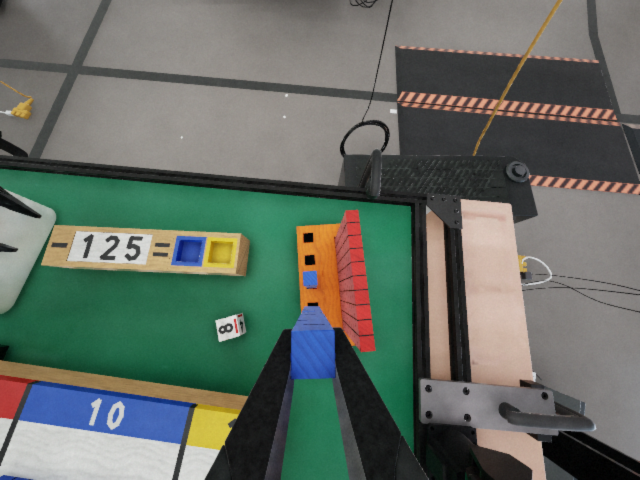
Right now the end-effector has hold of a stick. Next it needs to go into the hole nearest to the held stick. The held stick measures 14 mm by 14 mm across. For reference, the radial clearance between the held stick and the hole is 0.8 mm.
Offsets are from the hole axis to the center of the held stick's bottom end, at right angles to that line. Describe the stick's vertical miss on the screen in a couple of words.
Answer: Too far up
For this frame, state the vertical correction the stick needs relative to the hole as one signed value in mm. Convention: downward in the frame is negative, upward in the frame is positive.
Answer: -3 mm
